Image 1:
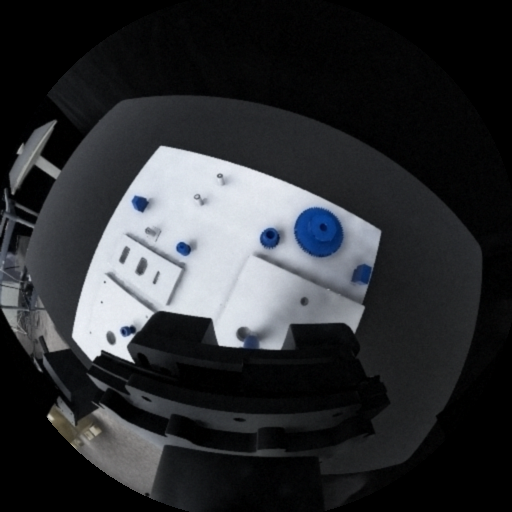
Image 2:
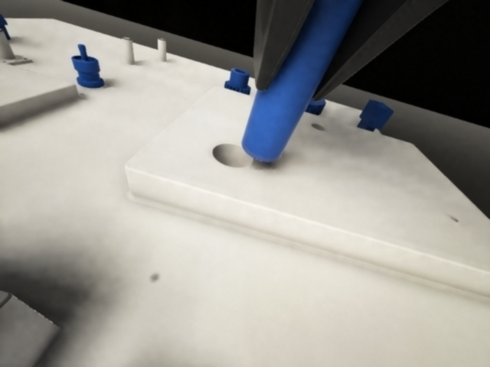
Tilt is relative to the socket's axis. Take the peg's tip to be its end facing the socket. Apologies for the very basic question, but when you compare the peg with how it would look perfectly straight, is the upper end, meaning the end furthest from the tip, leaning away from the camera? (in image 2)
No

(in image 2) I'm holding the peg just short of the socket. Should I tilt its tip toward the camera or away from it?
Toward the camera.

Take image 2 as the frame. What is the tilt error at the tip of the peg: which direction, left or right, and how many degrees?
Left, 3.1°

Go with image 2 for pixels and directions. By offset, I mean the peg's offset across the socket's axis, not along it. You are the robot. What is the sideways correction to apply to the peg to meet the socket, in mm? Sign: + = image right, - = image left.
-10.0 mm

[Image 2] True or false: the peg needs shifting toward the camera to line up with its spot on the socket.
False

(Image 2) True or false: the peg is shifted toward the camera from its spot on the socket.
True
